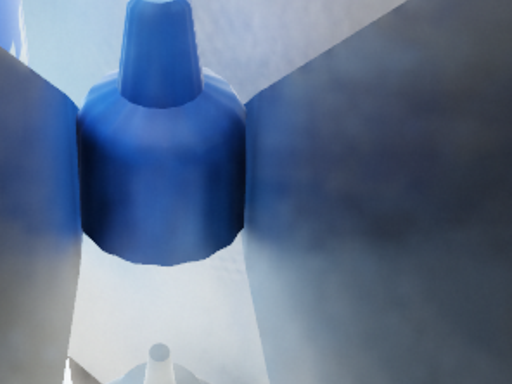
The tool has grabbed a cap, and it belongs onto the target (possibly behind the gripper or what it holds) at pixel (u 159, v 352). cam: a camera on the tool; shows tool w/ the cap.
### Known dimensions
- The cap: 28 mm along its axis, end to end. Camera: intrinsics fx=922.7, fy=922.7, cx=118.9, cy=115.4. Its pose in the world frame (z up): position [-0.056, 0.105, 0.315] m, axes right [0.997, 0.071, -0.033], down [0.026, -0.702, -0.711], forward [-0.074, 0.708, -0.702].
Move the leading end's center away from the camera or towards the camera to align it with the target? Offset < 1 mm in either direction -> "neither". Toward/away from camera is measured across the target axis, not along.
neither

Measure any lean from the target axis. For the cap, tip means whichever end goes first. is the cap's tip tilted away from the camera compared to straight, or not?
no

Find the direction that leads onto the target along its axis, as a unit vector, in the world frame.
[0.00, 0.00, -1.00]

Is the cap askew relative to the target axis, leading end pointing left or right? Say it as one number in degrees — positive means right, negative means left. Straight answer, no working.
1

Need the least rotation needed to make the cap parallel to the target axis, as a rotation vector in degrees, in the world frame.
[9, 1, 0]
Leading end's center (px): [162, 205]
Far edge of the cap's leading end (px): [162, 152]
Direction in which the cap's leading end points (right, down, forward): [0.04, 0.81, 0.58]
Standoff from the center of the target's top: 31.9 mm
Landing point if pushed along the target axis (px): [162, 351]
